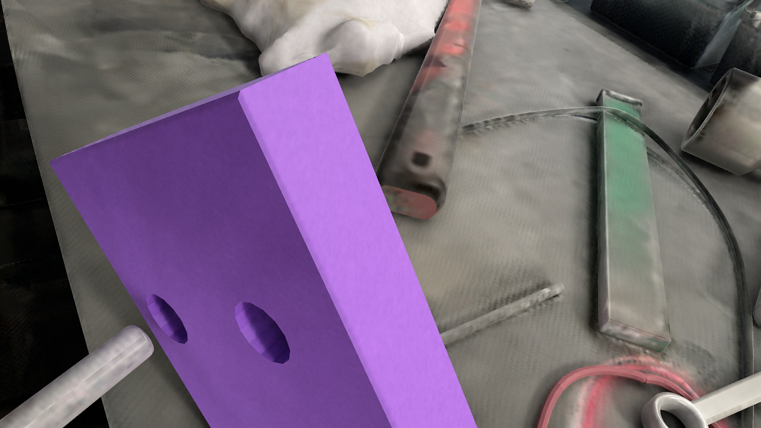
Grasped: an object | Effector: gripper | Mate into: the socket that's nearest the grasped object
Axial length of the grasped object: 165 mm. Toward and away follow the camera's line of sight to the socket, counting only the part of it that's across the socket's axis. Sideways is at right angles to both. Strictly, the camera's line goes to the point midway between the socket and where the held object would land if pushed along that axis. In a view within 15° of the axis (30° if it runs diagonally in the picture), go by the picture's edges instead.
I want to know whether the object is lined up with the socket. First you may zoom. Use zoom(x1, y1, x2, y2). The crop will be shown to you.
zoom(0, 138, 290, 428)
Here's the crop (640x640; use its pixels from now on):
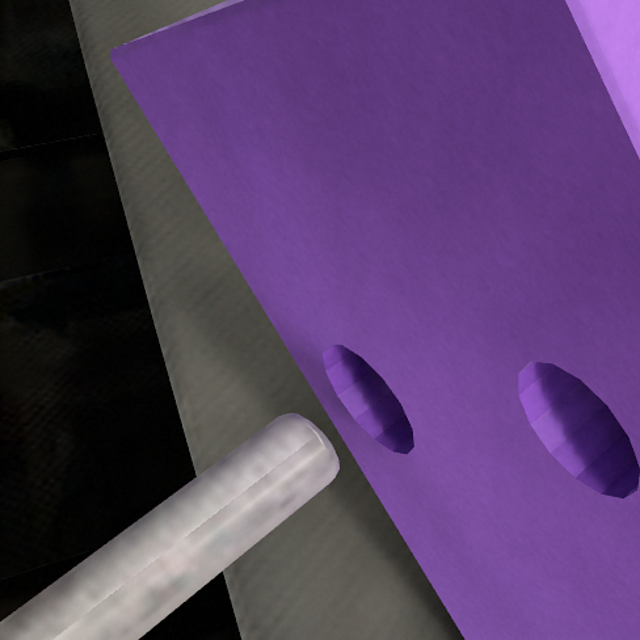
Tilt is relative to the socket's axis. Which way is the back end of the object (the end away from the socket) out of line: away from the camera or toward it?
Toward it
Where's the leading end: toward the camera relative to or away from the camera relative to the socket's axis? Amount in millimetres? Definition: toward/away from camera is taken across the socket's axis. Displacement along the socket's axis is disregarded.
Away, 3 mm
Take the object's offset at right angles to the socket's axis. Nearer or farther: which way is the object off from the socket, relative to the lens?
Farther
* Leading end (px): (315, 441)
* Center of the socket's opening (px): (367, 399)
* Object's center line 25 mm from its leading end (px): (97, 607)
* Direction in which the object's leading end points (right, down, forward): [0.51, -0.46, 0.73]
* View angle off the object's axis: 69°
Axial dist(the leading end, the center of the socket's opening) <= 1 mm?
No
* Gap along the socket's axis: 6 mm
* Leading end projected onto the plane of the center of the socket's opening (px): (361, 407)
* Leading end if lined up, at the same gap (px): (321, 433)
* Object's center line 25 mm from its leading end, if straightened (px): (91, 605)
